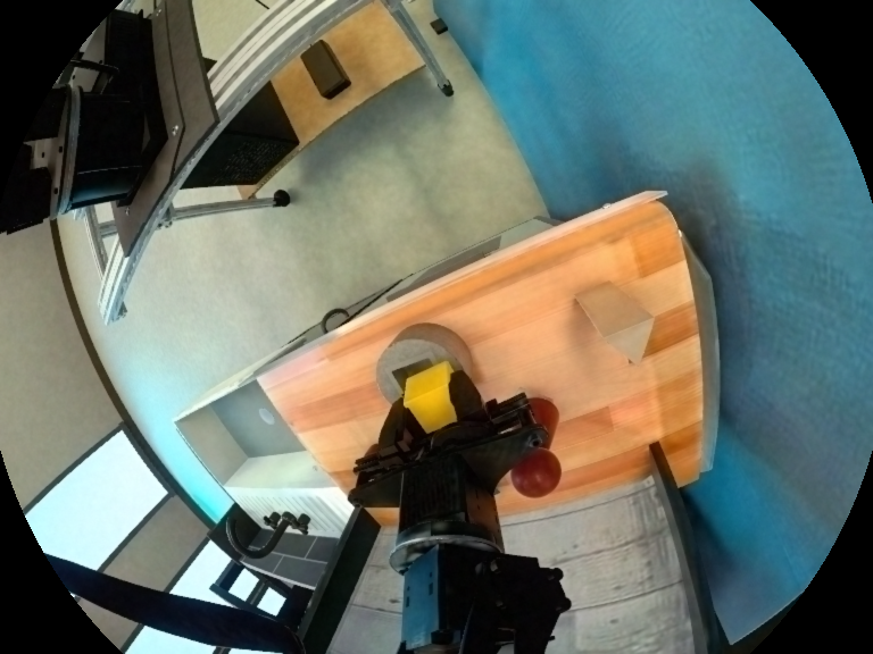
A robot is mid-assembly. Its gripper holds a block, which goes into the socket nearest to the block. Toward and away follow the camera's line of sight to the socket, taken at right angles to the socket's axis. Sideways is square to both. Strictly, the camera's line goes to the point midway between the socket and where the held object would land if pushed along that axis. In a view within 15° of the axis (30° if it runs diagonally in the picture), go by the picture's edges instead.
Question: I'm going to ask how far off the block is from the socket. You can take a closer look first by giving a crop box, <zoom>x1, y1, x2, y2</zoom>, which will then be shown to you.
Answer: <zoom>370, 330, 520, 480</zoom>
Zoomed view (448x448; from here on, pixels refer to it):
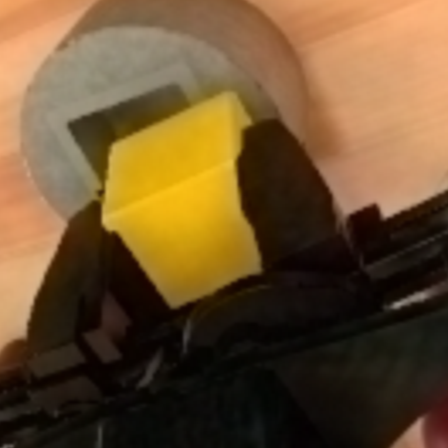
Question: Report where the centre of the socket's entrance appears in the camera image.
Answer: (151, 157)
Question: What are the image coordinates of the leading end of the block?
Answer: (201, 167)
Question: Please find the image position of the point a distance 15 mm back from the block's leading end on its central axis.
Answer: (202, 206)
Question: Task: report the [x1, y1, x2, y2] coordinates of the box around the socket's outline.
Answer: [64, 81, 239, 225]
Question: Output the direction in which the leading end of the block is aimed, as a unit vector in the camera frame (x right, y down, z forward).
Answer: [-0.01, -0.36, 0.93]
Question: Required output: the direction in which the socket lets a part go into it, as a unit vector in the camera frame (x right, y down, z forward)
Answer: [0.22, -0.37, 0.90]
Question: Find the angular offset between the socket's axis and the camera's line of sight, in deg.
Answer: 36
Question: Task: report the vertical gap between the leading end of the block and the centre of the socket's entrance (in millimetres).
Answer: 5.0
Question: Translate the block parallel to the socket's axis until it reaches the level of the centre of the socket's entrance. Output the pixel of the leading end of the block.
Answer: (206, 155)
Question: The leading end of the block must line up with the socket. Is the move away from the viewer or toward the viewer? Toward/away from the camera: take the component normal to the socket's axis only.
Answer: away
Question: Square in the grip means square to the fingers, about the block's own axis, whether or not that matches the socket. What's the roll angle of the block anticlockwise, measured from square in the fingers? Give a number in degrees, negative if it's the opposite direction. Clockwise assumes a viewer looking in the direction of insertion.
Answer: 0
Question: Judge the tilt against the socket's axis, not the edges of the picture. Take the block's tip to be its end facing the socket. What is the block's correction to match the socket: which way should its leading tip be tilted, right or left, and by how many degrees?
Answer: Right, 12 degrees
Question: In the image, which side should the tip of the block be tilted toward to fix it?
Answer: Right
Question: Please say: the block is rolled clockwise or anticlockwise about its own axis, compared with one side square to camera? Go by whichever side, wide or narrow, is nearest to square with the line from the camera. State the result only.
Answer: anticlockwise
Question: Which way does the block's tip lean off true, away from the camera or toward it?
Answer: Away
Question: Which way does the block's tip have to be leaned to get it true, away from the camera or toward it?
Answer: Toward
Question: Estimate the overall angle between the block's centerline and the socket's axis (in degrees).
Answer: 13
